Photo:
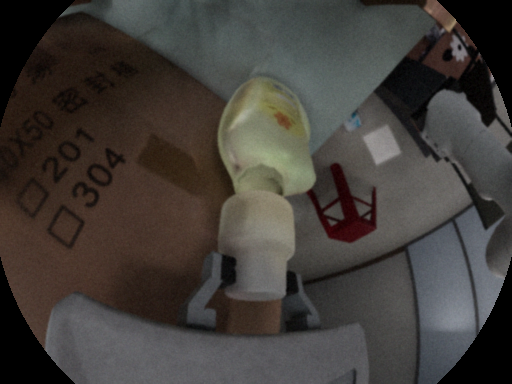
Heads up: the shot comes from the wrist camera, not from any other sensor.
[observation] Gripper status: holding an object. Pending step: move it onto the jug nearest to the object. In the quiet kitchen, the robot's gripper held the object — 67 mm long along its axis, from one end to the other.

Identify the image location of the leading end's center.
x=257, y=213
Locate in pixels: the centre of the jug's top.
x=259, y=192
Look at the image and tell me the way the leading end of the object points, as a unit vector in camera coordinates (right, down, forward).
[0.02, -0.73, 0.68]
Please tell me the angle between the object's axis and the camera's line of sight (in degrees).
53.7°
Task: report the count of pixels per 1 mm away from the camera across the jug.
0.6
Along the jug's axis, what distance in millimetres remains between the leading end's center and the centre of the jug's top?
37.7 mm
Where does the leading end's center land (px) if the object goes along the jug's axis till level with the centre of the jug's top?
x=260, y=179
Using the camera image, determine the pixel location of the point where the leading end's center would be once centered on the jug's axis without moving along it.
x=256, y=224
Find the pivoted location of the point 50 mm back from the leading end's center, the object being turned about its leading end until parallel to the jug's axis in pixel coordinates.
x=250, y=273
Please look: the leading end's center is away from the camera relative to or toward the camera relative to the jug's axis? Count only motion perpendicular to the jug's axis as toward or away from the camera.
toward
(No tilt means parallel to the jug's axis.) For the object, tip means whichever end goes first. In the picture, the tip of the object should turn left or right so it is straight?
right
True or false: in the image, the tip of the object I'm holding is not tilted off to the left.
False
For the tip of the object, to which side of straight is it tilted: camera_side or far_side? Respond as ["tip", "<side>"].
["tip", "far_side"]
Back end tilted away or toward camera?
toward
